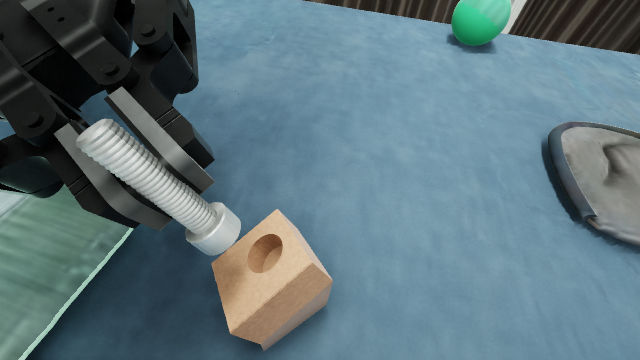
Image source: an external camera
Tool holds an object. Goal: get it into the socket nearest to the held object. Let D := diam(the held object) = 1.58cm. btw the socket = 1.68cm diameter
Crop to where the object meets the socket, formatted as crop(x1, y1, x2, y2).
crop(40, 40, 340, 340)
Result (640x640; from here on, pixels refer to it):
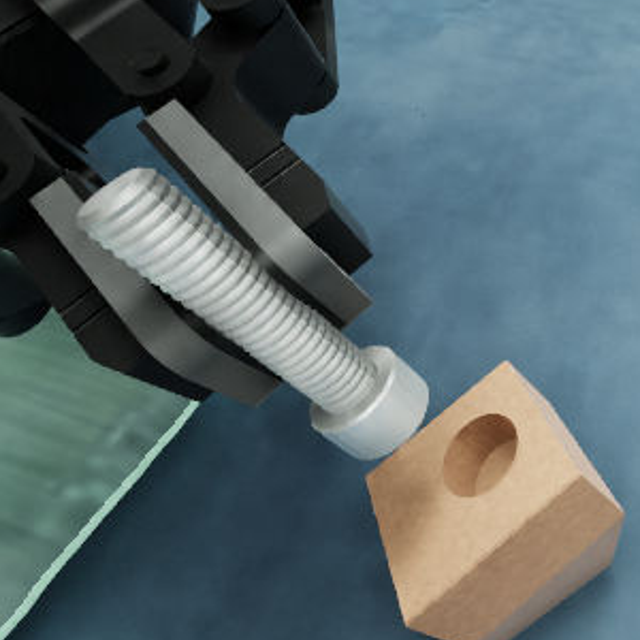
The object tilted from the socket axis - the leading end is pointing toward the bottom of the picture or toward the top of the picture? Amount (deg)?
Down, 3°
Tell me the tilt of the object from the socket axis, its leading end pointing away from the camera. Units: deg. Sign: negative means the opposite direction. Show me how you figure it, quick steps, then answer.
Leading end at (390, 418)
30 mm back along its center line: (249, 303)
If it were straight, that would be at (238, 312)
The difference has a component of 1.6 px nearer to the camera
At about 3.07 px/mm, that's 1.6 / 3.07 = 0.5 mm
Its back end leans asin(0.5 / 30) = 1° that way, so its leading end points further from the camera
=> +1
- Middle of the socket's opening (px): (479, 453)
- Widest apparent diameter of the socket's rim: 94 px
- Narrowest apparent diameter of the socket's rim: 63 px
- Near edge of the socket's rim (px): (506, 472)
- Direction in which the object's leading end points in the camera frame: [0.39, 0.64, 0.67]
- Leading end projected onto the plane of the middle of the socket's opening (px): (464, 468)
